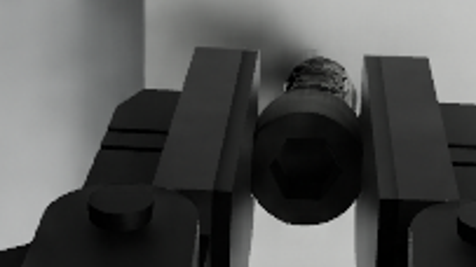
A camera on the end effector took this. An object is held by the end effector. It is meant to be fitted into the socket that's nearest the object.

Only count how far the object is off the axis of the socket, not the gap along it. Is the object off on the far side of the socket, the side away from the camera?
No

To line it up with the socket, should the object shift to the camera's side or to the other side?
the other side

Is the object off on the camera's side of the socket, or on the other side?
the camera's side

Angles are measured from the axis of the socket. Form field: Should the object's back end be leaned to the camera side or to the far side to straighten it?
The back end should be leaned 12° to the far side.
